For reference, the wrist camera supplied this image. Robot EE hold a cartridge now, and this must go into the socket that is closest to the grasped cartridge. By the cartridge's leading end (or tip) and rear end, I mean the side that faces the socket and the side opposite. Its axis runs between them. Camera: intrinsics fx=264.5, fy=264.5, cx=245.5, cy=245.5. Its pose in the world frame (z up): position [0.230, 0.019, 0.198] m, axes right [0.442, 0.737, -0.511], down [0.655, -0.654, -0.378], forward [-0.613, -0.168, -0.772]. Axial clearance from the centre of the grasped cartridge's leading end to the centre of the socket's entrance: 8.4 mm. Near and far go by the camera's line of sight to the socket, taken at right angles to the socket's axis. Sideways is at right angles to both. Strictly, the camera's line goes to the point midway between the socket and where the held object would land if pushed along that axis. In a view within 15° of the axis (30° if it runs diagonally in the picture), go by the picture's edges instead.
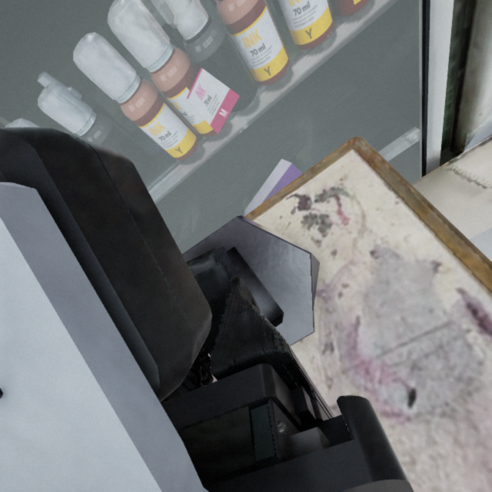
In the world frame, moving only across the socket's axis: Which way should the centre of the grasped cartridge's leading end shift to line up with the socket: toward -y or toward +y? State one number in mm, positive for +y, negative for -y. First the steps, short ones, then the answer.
Move to the right ≈ 9.7 mm, along [0.70, 0.40, -0.59]
Move away from the viewer ≈ -2.4 mm, along [0.31, -0.91, -0.26]
y: 9.7 × 0.4 + -2.4 × -0.91 = 6.1 mm
Answer: +6.1

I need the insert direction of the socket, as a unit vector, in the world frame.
[-0.65, 0.00, -0.76]

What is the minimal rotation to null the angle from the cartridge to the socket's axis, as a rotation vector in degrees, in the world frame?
[1, 5, 0]

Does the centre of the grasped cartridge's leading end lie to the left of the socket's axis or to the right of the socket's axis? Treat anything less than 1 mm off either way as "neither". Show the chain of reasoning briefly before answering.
Leading end at [225, 297], socket at [242, 296]
Gap along the axis ≈ 8.4 mm
Pushed straight in, it lands at [227, 293]
Its miss has a component of 15.3 px to the left
Scale that way ≈ 1.58 px/mm
Offset = 15.3 / 1.58 = 9.7 mm
Answer: left

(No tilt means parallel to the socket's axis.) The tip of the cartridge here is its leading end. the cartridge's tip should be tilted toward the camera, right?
yes

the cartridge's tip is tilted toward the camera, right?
no

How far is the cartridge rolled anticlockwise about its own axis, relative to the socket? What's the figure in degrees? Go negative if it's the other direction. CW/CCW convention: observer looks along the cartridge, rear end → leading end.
-8

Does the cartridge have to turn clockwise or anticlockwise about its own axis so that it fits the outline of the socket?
anticlockwise

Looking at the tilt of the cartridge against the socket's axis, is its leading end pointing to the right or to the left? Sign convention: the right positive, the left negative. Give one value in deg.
+5

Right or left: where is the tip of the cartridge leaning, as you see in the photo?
right

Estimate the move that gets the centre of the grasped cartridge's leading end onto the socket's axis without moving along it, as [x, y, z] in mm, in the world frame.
[6.0, 6.1, -5.1]
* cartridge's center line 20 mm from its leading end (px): [216, 306]
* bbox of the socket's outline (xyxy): [197, 246, 282, 343]
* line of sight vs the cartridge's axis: 20 degrees
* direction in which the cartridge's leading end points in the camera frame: [0.16, -0.06, 0.99]
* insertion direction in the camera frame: [0.10, -0.14, 0.99]
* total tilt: 5 degrees
